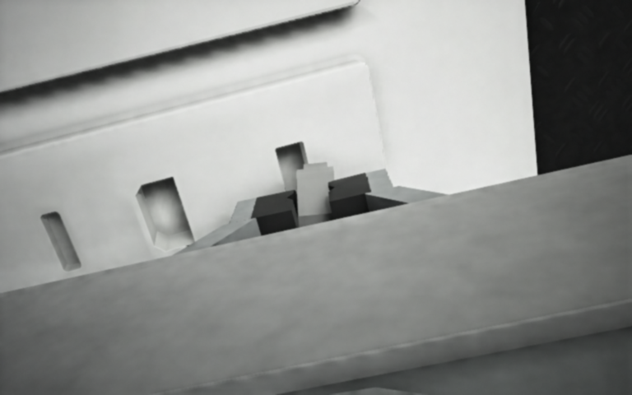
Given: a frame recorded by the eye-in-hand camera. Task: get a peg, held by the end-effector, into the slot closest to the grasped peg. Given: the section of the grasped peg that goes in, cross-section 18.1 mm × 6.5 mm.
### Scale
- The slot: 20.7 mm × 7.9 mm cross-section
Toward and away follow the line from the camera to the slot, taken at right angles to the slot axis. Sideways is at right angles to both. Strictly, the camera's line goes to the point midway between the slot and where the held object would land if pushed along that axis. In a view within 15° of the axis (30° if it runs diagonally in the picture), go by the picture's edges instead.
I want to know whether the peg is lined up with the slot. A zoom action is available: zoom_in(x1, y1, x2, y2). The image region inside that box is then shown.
zoom_in(220, 110, 370, 260)
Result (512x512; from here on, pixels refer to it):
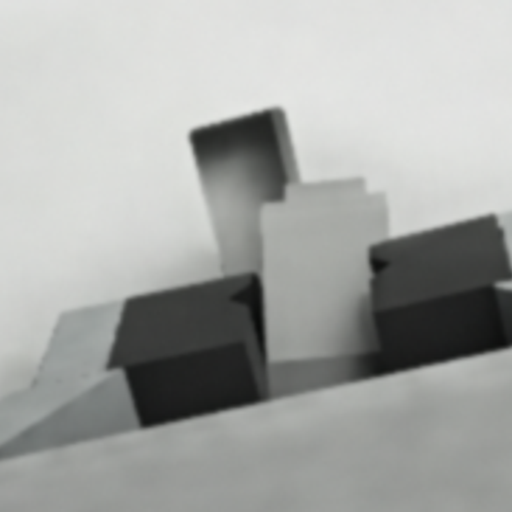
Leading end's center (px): [336, 288]
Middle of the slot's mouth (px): [264, 238]
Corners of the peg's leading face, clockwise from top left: [284, 184], [365, 176], [386, 388], [308, 395]
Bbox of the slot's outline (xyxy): [187, 105, 338, 365]
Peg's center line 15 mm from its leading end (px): [337, 360]
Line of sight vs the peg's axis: 20°
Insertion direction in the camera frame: [-0.19, -0.34, 0.92]
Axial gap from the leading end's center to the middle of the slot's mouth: 3.3 mm
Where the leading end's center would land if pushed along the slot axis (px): [328, 274]
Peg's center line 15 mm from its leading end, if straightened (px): [375, 356]

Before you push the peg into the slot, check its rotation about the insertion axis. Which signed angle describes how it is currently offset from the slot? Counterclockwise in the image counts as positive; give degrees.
-7°

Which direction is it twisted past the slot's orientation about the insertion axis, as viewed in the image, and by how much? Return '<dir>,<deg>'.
clockwise,7

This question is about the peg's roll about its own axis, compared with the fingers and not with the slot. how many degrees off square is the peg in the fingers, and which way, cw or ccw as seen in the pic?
8° cw

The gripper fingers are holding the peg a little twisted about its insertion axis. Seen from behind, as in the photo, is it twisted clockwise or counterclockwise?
Clockwise

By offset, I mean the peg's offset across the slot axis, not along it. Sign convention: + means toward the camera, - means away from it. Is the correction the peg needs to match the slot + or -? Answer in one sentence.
The correction is +.

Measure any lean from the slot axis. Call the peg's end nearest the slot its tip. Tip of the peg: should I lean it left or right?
Left.

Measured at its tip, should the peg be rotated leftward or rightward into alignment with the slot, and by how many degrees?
Leftward, 10°
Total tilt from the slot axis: 11°
